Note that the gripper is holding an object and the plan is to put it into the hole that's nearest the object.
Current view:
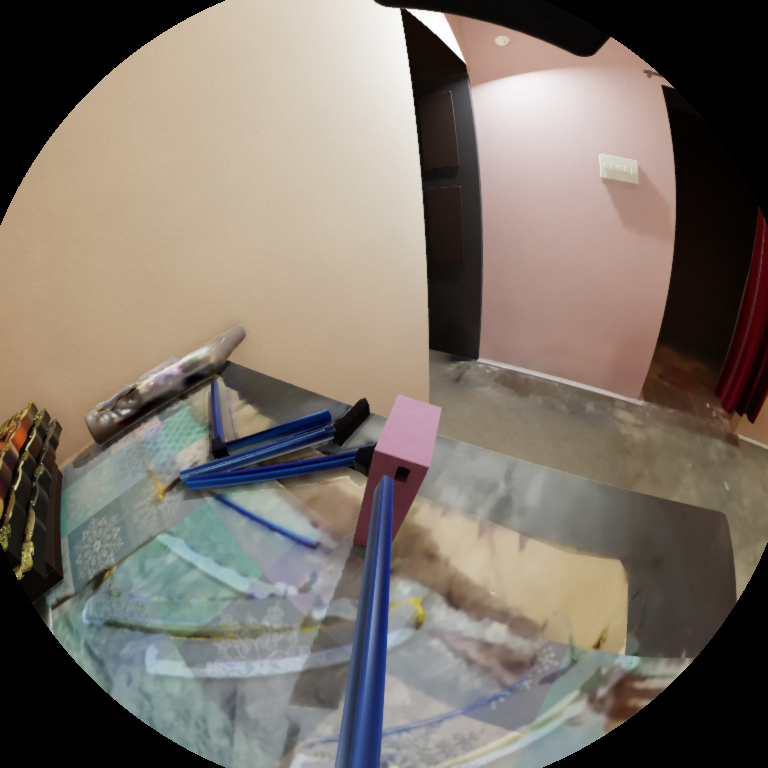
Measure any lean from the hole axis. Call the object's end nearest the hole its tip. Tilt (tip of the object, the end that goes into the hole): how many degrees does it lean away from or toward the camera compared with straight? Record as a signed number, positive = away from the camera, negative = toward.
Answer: 21°

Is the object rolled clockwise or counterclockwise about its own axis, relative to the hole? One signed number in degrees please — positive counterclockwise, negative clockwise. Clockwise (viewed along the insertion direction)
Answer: -12

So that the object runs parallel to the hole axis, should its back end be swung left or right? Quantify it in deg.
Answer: 9° left

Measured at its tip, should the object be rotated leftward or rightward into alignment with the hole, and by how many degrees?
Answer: Rightward, 9°

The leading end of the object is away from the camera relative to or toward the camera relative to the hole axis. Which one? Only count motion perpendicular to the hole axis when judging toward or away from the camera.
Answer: Toward

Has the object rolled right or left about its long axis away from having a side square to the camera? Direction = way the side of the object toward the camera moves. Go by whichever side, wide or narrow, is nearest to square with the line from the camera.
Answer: Right

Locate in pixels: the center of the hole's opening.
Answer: [402, 474]

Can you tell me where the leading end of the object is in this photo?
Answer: [384, 484]

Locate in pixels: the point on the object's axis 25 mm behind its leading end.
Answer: [380, 527]

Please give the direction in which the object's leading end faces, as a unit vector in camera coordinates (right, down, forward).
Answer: [0.05, -0.22, 0.97]

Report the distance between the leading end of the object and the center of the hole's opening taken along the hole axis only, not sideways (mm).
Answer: 14.7

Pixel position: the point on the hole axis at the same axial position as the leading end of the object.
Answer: [394, 501]

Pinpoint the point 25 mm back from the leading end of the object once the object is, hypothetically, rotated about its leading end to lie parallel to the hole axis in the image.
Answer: [363, 540]

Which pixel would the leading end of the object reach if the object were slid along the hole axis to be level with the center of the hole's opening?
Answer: [393, 458]

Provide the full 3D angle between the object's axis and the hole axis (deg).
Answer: 23
